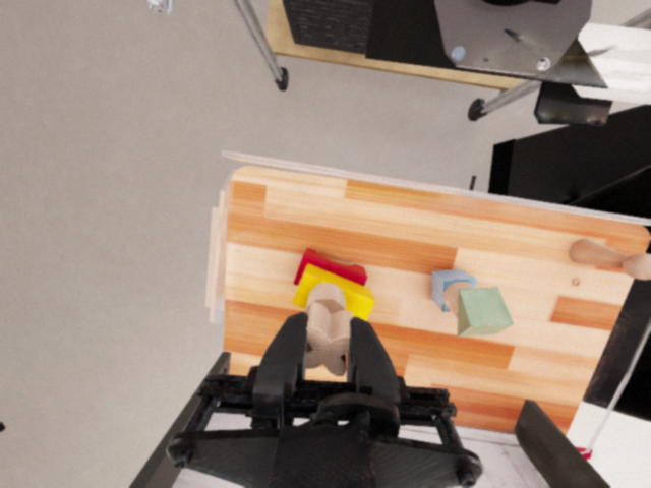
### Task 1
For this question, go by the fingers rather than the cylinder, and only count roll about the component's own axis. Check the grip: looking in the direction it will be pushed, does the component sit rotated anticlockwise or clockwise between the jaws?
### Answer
It sits rotated clockwise between the jaws.
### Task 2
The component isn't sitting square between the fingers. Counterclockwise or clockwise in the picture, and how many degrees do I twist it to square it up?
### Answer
Counterclockwise, 10.2°
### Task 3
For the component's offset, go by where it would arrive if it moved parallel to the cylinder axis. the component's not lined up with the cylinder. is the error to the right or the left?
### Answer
to the right
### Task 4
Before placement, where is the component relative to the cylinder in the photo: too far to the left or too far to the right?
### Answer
It's too far to the right.
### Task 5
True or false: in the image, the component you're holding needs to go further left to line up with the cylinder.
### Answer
True
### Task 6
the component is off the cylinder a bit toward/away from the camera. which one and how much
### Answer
toward, 6 mm
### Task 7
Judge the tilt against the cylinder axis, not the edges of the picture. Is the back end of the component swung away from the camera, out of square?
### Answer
Yes
